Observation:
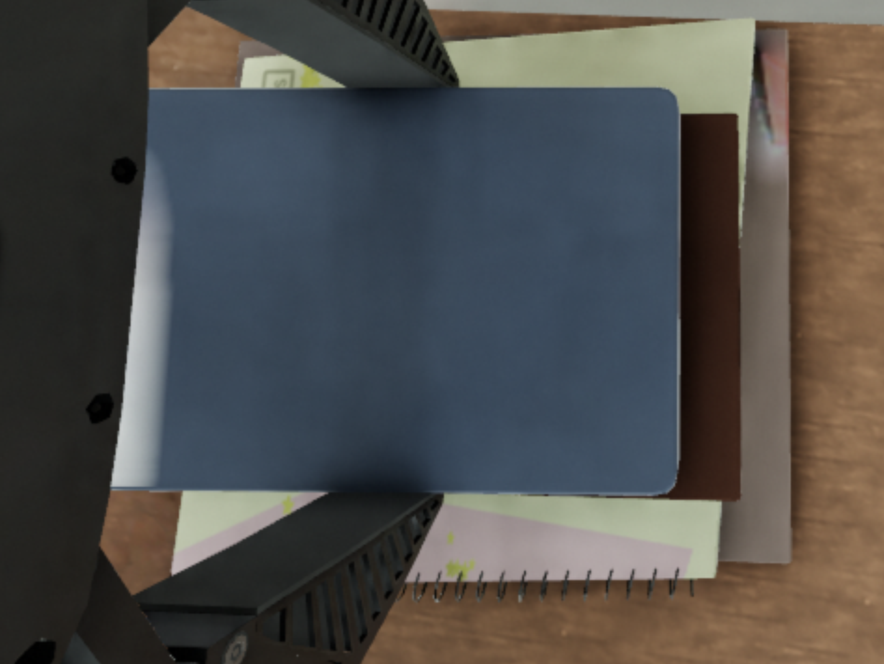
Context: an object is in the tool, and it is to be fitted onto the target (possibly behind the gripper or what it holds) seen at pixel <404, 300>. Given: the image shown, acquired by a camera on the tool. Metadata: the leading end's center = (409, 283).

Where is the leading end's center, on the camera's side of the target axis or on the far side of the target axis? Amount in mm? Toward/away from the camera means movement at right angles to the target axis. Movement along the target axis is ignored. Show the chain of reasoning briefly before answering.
Leading end at (409, 283), target at (404, 300)
Gap along the axis ≈ 9.3 mm
Pushed straight on, it lands at (425, 282)
Its miss has a component of 21.9 px towards the camera
Scale that way ≈ 3.31 px/mm
Offset = 21.9 / 3.31 = 6.6 mm
Final answer: camera's side, 6.6 mm
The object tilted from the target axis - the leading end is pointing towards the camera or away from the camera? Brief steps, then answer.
If it were straight, the object would be seen about 28° from end-on
It's seen about 24° from end-on
Its back end leans 28 - 24 = 4° towards the camera, so its leading end points away from the camera
Final answer: away
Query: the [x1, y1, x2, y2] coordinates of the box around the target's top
[78, 110, 742, 504]
